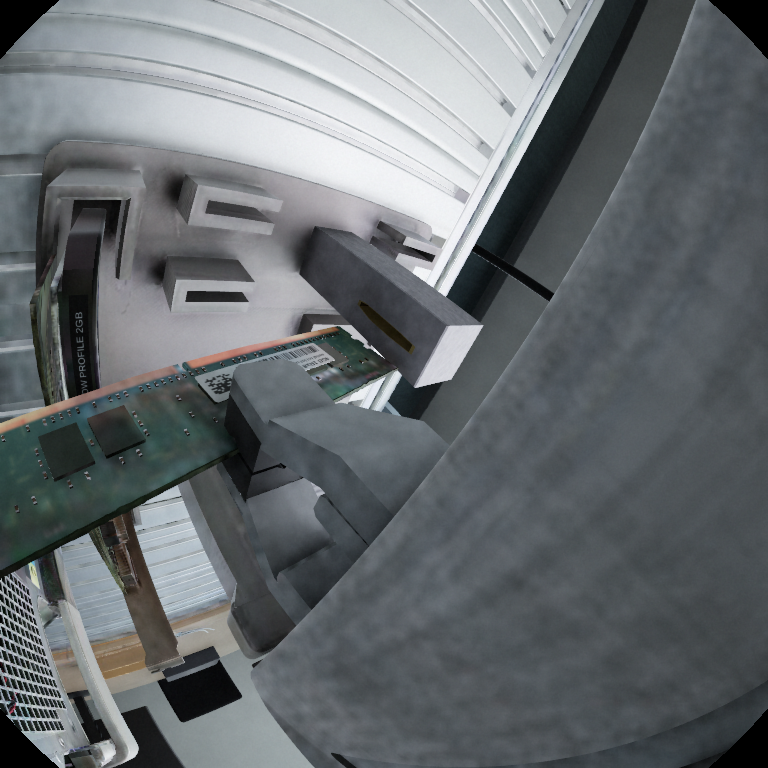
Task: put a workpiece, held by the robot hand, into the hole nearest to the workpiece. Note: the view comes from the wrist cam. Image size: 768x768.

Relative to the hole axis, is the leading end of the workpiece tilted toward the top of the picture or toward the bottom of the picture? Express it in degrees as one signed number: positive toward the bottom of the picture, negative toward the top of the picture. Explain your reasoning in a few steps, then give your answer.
Leading end at (366,347)
50 mm back along its center line: (275,378)
If it were straight, that would be at (248,360)
The difference has a component of 18.8 px toward the bottom of the picture
At about 3.36 px/mm, that's 18.8 / 3.36 = 5.6 mm
Its tail end leans asin(5.6 / 50) = 6° that way, so its leading end points toward the top of the picture
Final answer: -6
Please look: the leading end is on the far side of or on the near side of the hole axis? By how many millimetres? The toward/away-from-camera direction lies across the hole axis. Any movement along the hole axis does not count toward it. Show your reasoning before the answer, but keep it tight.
Leading end at (366,347), hole at (383,325)
Gap along the axis ≈ 5.5 mm
Pushed straight in, it lands at (376,346)
Its miss has a component of 8.1 px to the far side
Scale that way ≈ 1.74 px/mm
Offset = 8.1 / 1.74 = 4.7 mm
Final answer: far side, 4.7 mm
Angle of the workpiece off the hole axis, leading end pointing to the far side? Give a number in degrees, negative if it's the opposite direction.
16
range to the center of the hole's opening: 13.8 cm
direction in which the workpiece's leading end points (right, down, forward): [0.48, -0.26, 0.84]
